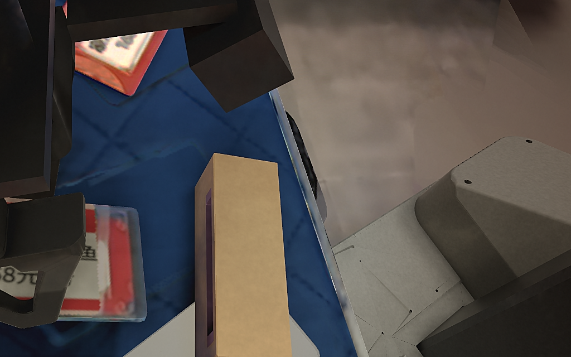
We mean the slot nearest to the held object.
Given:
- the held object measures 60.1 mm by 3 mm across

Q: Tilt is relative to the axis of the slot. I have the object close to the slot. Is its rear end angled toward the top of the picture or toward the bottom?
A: Bottom

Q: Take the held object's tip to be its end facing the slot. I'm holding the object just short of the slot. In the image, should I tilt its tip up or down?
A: Down

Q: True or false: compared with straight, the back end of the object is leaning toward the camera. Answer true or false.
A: true

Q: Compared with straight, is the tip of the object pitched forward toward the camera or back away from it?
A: The tip is pitched back away from the camera.

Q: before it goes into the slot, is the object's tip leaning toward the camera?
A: no

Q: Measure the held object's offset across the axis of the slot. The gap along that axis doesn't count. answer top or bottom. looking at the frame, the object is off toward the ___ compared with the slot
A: bottom

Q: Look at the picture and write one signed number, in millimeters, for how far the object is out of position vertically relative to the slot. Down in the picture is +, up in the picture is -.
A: +2 mm

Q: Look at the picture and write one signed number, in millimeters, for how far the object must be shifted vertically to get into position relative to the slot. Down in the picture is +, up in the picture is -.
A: -2 mm
